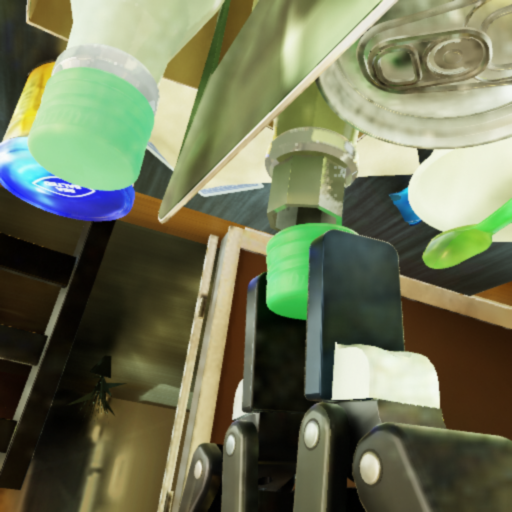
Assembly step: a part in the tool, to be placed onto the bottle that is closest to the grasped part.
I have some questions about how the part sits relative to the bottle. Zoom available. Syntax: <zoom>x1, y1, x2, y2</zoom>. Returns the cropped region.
<zoom>220, 130, 380, 290</zoom>
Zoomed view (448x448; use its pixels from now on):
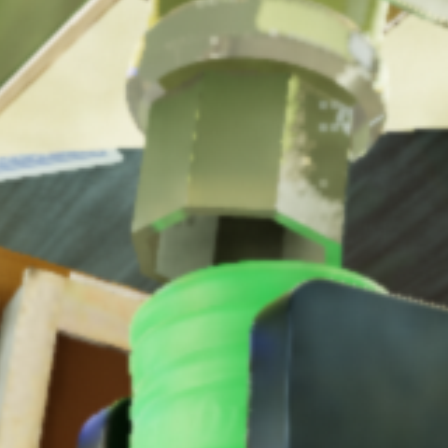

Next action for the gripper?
Tilt the part's rear end 6° left and 3° closer to the camera, pivoting on its leading end. Move the part 3.4 mm left and 2.4 mm closer to the camera. Then push it straight on.
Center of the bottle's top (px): (237, 260)
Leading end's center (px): (268, 312)
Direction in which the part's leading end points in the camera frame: [0.03, -0.93, 0.37]
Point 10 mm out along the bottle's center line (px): (225, 357)
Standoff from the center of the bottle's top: 3.8 mm
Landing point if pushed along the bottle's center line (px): (271, 275)
